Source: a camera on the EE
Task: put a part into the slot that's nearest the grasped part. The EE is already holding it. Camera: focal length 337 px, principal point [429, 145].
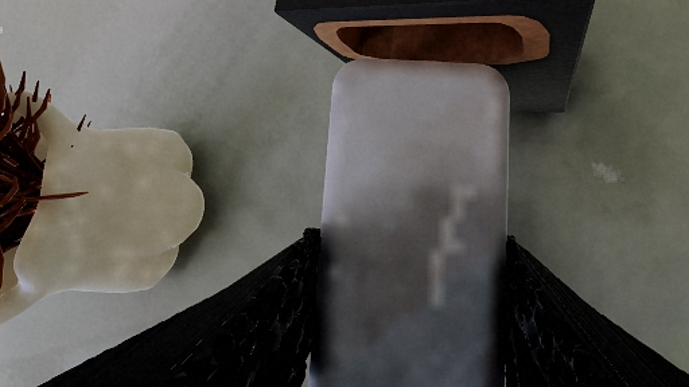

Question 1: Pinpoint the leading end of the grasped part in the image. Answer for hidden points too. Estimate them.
[422, 65]
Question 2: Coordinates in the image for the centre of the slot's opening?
[426, 44]
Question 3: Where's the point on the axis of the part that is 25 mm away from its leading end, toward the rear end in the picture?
[418, 149]
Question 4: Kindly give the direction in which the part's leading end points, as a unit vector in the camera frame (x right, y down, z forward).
[0.05, -0.99, 0.12]
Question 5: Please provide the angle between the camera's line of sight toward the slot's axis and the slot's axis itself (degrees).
67
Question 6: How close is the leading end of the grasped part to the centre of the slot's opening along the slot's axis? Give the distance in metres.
0.0041 m
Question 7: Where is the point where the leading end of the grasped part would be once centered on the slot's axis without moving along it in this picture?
[424, 58]
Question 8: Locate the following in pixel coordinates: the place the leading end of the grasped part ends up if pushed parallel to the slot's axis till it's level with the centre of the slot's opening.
[424, 51]
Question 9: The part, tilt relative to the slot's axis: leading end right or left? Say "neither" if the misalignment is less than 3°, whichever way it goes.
left
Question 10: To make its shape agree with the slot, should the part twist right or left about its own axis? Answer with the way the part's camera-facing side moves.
left
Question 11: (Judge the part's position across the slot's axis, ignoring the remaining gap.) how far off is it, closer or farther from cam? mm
farther, 5.3 mm
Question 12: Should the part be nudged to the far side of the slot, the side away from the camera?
No
